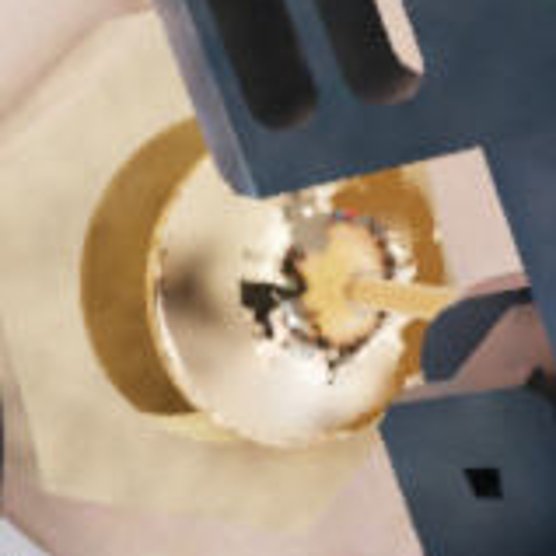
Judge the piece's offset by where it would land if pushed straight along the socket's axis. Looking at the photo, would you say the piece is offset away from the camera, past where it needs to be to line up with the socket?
Yes
